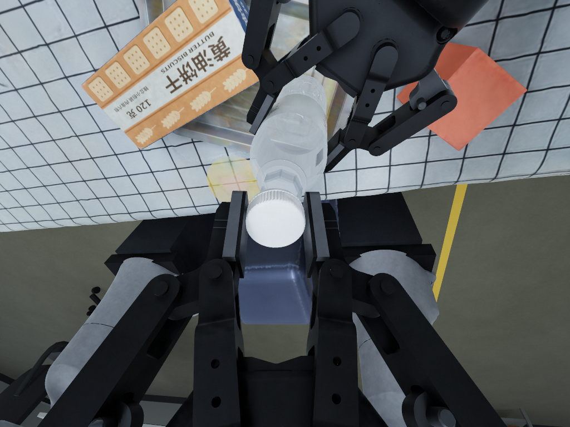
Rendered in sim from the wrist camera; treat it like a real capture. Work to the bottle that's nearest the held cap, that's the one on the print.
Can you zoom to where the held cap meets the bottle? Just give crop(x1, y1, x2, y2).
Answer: crop(210, 150, 320, 260)
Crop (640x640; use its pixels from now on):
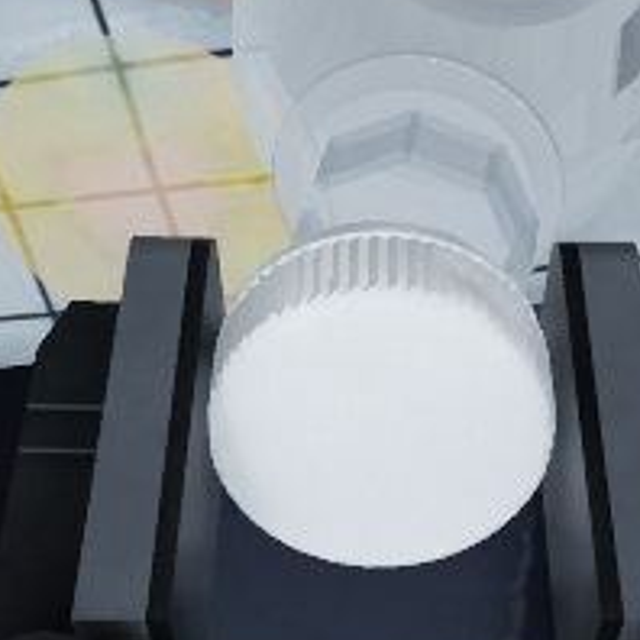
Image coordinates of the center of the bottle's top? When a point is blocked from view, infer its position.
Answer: (409, 259)
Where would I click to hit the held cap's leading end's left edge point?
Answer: (220, 333)
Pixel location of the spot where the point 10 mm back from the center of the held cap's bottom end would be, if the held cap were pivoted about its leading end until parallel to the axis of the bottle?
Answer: (363, 433)
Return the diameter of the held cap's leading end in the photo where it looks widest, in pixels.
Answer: 325 px
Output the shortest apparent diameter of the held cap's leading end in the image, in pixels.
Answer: 269 px
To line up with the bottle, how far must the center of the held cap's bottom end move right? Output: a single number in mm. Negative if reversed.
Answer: 0.1
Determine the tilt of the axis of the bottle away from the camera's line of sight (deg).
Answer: 34 degrees
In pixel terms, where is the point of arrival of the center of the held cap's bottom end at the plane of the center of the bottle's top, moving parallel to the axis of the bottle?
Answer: (406, 264)
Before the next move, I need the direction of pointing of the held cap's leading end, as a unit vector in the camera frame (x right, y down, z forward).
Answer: [-0.03, -0.56, 0.83]
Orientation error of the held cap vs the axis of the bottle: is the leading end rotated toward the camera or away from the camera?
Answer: Away
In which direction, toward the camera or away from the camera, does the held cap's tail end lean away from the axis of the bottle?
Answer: Toward
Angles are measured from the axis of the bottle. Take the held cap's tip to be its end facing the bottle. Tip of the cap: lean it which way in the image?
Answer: Right
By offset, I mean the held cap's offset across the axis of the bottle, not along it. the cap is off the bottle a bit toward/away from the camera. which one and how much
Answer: away, 0.7 mm
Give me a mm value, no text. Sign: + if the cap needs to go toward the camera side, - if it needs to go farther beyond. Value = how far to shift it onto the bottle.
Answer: 0.7
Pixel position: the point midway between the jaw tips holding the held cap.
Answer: (383, 360)
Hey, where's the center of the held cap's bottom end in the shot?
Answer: (381, 361)
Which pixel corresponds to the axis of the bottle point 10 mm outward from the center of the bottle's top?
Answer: (394, 318)
